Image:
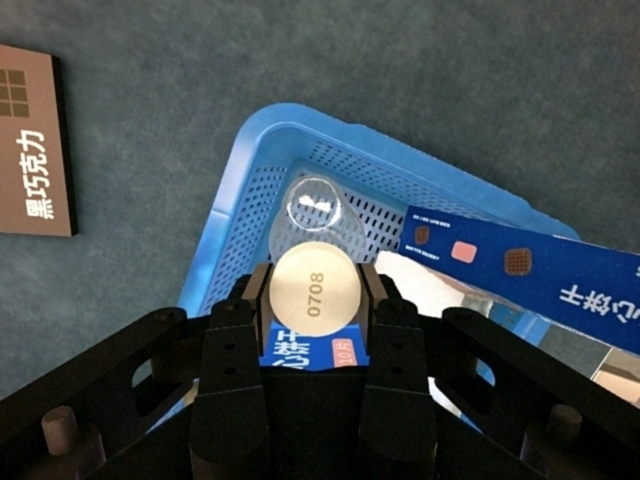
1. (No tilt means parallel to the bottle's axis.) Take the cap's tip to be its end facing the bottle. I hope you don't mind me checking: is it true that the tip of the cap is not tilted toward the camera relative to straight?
Yes
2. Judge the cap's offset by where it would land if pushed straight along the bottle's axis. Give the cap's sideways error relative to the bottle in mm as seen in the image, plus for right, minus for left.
-2 mm
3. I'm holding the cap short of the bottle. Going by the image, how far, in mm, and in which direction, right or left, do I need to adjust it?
2 mm, right
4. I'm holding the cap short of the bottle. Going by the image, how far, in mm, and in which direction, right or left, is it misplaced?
2 mm, left
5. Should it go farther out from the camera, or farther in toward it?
Farther out from the camera, 3 mm.
